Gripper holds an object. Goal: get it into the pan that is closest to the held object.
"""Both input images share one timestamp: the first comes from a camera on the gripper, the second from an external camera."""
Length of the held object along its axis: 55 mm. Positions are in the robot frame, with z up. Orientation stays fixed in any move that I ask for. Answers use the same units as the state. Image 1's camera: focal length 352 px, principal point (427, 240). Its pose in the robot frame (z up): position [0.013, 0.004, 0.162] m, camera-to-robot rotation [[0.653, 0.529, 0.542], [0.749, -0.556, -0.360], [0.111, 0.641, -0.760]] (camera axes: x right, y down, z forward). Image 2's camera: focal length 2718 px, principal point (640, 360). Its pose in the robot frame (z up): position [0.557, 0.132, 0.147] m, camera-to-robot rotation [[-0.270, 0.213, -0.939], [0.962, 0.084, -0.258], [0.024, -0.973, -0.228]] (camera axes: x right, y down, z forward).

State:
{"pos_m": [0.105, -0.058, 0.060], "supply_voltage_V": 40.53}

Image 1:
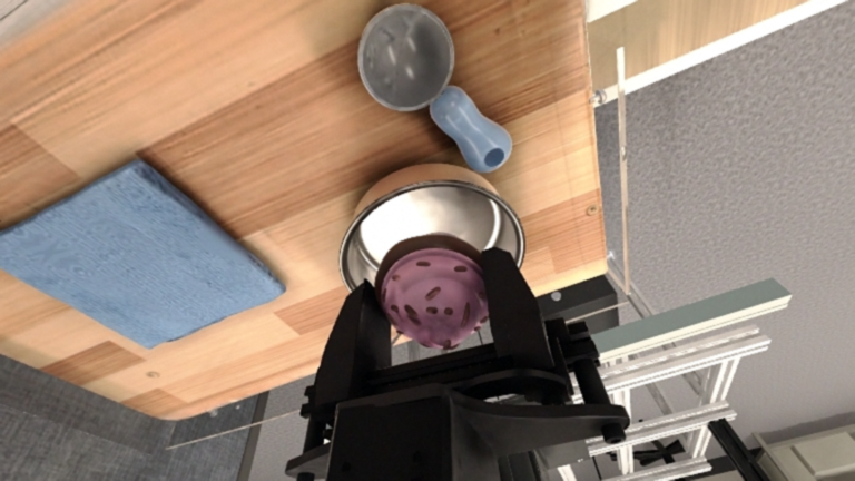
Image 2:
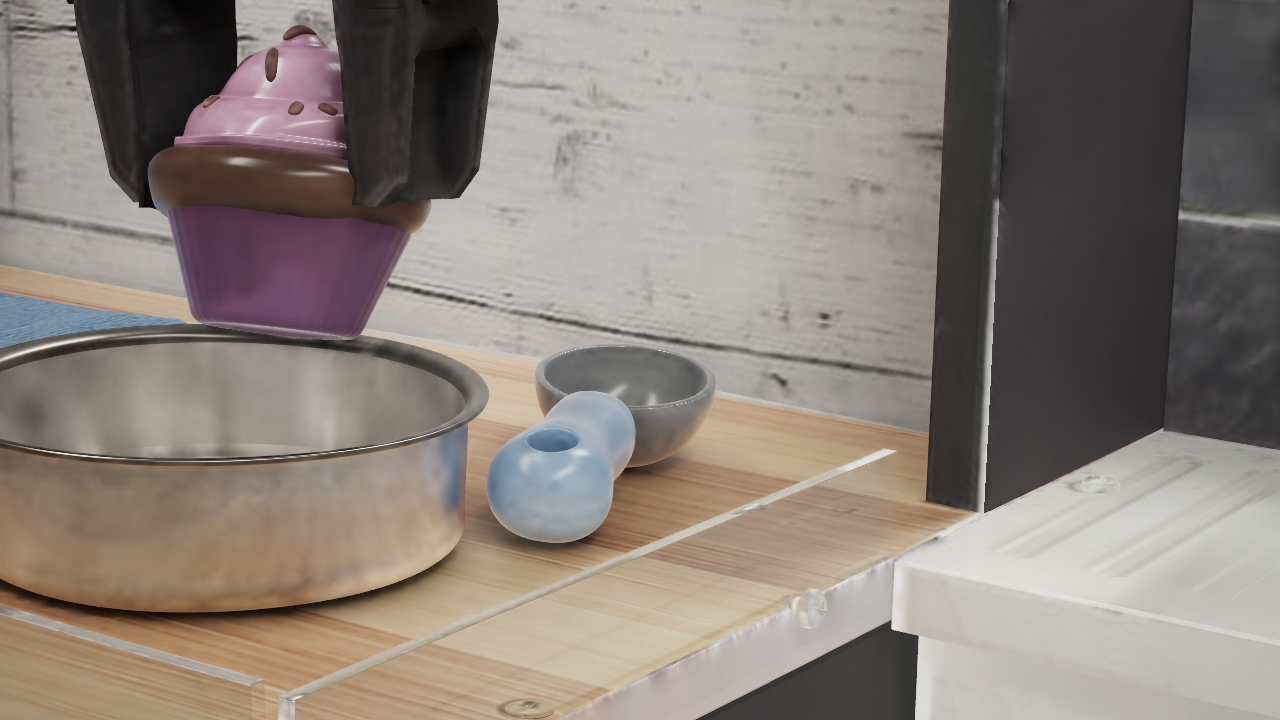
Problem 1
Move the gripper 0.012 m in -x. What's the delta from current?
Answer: [-0.012, 0.000, 0.000]
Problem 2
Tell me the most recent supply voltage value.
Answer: 40.53 V
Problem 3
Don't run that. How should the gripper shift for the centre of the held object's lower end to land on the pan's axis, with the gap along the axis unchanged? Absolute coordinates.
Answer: [0.114, -0.066, 0.060]
